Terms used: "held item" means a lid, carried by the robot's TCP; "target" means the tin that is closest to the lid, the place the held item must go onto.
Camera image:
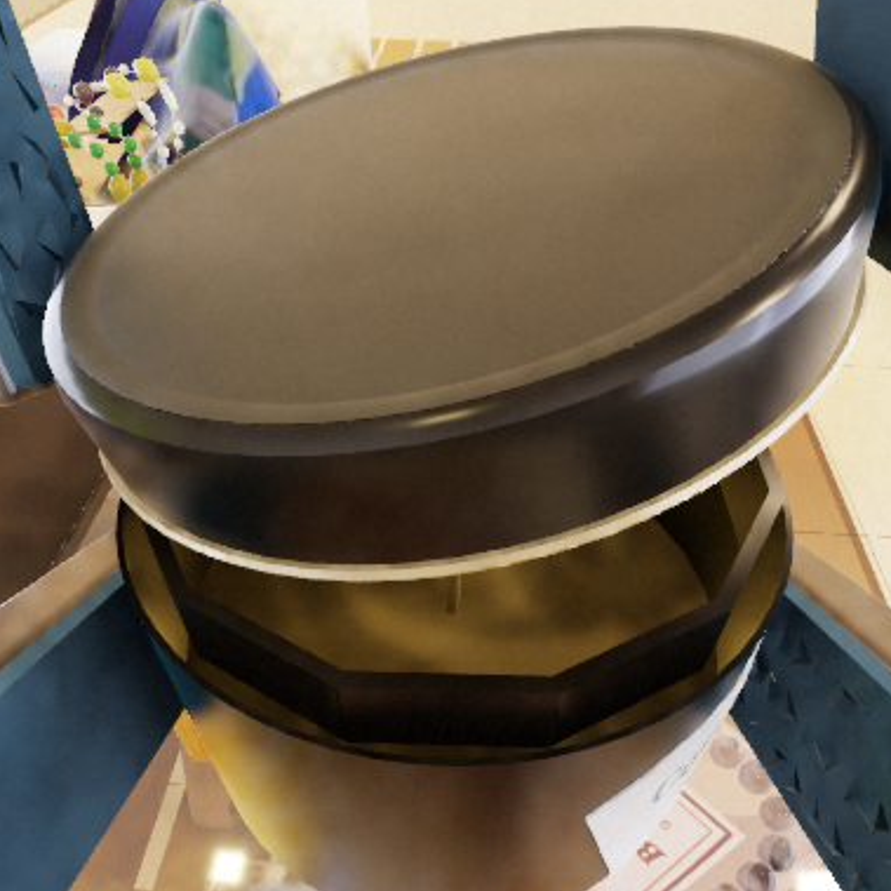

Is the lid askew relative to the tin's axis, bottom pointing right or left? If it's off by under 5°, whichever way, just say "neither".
Right
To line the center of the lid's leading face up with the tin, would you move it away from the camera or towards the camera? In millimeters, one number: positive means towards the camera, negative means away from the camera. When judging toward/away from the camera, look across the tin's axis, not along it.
8.2
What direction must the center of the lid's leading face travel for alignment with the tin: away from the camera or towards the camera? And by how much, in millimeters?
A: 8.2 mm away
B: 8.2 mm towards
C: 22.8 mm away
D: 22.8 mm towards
B
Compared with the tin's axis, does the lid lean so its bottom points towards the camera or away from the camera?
Away
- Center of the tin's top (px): (454, 431)
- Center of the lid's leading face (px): (450, 297)
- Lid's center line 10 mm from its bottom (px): (425, 181)
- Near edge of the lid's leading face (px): (447, 579)
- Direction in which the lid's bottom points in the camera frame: [0.20, 0.60, 0.77]
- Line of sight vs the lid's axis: 62°
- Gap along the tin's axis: 8.6 mm
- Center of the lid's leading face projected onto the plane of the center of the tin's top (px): (449, 380)
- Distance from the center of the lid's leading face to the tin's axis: 8.2 mm
